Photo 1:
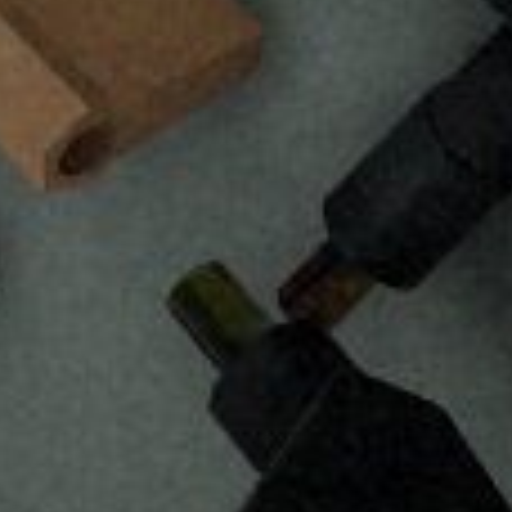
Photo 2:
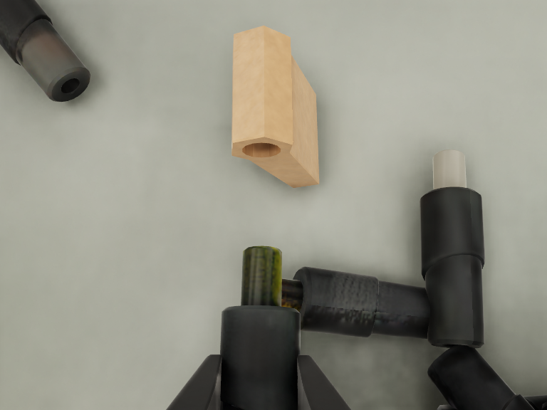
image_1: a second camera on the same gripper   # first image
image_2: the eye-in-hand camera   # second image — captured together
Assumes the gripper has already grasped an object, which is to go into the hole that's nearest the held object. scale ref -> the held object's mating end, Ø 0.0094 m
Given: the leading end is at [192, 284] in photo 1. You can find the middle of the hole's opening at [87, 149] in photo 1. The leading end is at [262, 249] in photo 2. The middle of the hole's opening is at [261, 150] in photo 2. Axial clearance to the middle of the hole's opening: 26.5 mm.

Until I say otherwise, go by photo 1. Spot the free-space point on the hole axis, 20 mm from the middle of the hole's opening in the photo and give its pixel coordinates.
[177, 246]
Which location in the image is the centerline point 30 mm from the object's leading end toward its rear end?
[343, 460]
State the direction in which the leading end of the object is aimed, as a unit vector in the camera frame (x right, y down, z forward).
[-0.62, -0.66, 0.42]
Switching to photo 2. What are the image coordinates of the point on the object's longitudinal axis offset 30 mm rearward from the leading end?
[259, 384]
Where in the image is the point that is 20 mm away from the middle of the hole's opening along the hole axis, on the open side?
[261, 226]
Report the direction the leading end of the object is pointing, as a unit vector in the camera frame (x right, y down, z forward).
[0.02, -0.95, 0.30]
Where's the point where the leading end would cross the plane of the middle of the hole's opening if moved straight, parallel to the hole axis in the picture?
[262, 145]
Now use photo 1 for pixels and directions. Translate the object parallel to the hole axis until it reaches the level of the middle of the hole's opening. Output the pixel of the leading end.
[71, 152]
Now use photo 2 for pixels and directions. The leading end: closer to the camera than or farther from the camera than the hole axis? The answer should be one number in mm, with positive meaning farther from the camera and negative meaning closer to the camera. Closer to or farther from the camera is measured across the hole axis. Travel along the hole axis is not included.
-3.2
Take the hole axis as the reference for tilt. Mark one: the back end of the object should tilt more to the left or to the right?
right
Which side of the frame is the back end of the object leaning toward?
Left
